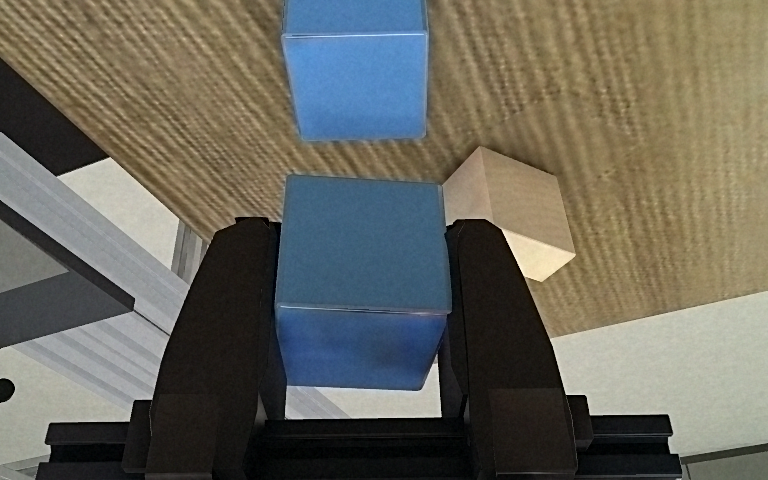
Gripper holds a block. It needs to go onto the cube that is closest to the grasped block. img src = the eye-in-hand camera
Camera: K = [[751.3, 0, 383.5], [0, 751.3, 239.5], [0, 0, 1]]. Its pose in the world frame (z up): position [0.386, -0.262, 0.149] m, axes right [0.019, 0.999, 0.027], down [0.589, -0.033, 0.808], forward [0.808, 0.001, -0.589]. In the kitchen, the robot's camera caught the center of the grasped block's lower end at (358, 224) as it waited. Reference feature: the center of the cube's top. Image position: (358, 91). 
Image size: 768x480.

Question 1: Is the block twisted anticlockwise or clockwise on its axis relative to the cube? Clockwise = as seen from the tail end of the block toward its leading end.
clockwise

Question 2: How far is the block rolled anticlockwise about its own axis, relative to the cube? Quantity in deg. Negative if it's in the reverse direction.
-8

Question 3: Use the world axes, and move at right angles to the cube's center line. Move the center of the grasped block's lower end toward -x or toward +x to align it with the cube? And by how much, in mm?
11.3 mm -x

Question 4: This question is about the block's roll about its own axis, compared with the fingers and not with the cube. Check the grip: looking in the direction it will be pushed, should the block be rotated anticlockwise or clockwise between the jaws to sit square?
It should be rotated anticlockwise between the jaws.

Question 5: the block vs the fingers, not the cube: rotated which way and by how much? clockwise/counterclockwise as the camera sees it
clockwise, 7°

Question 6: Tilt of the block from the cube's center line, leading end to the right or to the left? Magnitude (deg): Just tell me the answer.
1° right

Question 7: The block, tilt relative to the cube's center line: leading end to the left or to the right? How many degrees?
1° right

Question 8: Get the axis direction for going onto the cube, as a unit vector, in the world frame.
[0.00, 0.00, -1.00]

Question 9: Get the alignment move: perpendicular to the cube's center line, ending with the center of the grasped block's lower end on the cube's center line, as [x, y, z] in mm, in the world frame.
[-11.3, 0.7, 0.0]

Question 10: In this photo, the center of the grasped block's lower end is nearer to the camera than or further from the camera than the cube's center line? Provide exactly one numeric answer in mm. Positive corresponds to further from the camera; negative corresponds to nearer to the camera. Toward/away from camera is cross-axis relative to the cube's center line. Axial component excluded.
11.3

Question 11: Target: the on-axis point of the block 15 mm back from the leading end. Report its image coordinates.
(357, 286)

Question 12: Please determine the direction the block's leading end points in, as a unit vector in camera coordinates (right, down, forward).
[-0.01, -0.79, 0.61]

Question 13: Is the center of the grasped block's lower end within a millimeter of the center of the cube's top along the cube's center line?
no

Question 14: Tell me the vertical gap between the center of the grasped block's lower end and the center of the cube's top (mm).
26.8

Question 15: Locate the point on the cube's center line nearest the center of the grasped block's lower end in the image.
(359, 188)

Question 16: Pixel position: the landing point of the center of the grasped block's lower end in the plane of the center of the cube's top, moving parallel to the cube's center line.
(357, 129)
